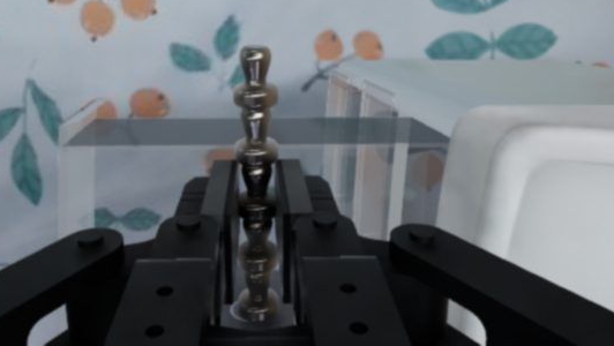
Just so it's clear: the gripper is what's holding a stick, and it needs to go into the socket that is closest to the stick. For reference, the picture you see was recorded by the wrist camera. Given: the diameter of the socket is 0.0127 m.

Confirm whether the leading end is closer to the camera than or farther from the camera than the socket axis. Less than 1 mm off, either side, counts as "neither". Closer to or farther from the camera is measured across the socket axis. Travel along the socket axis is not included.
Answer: Closer
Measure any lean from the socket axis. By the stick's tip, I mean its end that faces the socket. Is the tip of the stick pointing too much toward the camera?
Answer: No
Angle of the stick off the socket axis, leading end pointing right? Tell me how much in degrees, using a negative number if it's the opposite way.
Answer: 0.1
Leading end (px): [258, 312]
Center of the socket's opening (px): [253, 309]
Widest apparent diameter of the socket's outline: 42 px
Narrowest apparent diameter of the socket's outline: 22 px
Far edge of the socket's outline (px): [253, 298]
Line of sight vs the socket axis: 60.6°
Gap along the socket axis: 2 mm
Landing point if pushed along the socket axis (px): [258, 318]
